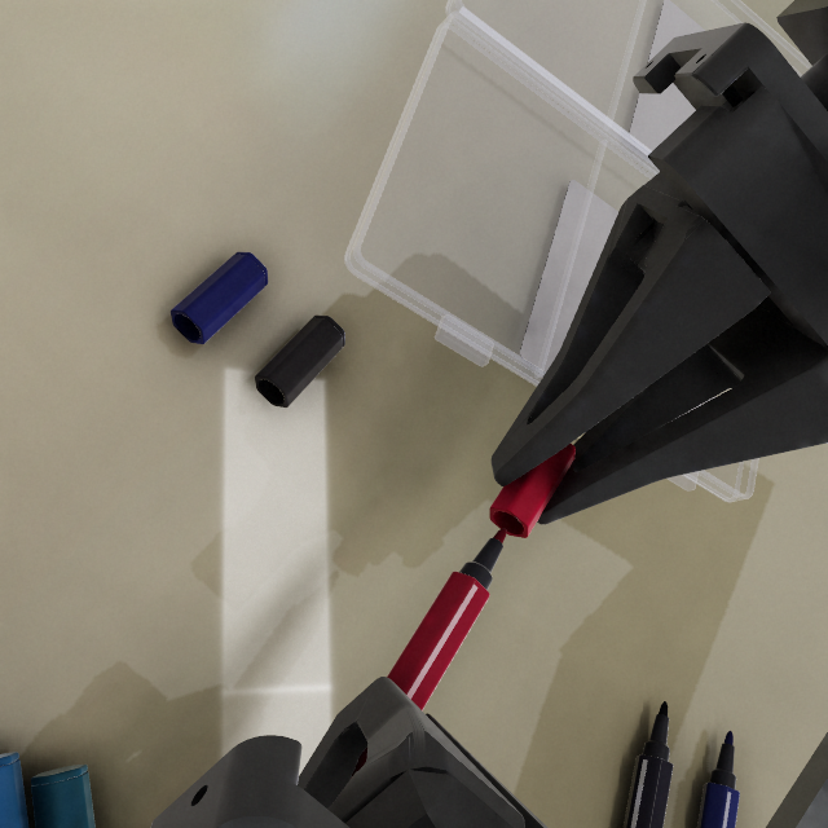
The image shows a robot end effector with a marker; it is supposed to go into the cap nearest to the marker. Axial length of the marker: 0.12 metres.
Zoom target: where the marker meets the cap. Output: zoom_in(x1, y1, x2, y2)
zoom_in(420, 470, 600, 650)
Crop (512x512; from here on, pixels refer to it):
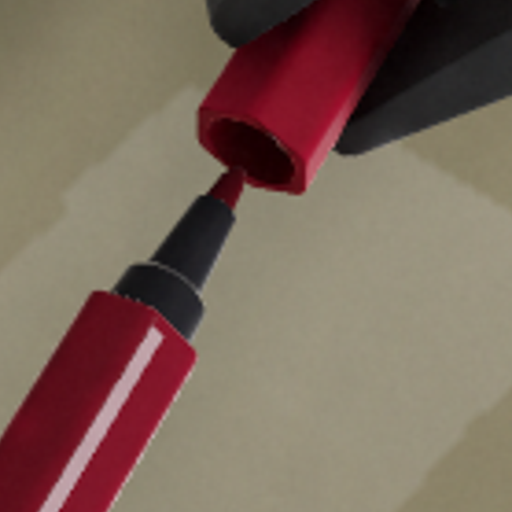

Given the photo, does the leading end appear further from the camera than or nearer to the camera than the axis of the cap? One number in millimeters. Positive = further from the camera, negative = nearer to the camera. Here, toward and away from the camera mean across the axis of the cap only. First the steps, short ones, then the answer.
Leading end at (241, 166), cap at (250, 152)
Gap along the axis ≈ 2.4 mm
Pushed straight in, it lands at (255, 144)
Its miss has a component of 9.3 px nearer to the camera
Scale that way ≈ 5.53 px/mm
Offset = 9.3 / 5.53 = 1.7 mm
Final answer: -1.7
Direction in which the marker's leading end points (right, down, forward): [0.51, -0.69, 0.51]
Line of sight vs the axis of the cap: 63 degrees
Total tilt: 1 degree
